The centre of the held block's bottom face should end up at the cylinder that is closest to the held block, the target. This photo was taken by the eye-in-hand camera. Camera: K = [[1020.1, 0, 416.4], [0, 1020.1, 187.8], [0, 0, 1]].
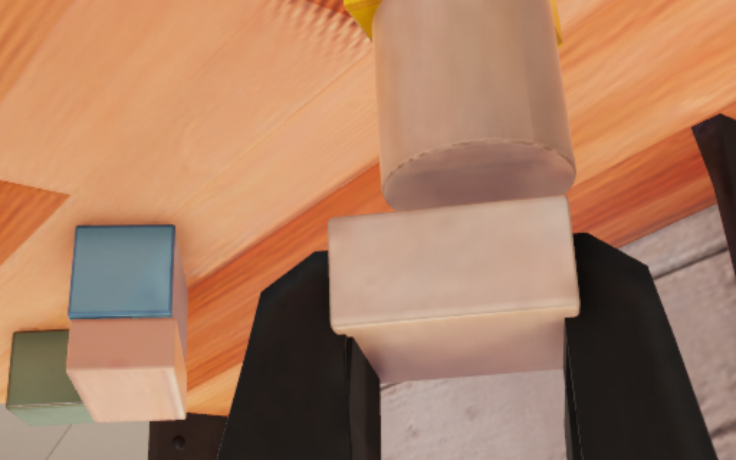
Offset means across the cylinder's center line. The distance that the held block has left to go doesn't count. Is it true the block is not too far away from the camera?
Yes

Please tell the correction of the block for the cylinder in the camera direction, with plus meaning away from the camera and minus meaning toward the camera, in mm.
+9.0 mm

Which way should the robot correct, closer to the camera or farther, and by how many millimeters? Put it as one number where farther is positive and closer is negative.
+9.0 mm

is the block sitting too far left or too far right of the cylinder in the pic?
too far left

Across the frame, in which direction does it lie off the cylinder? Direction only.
left
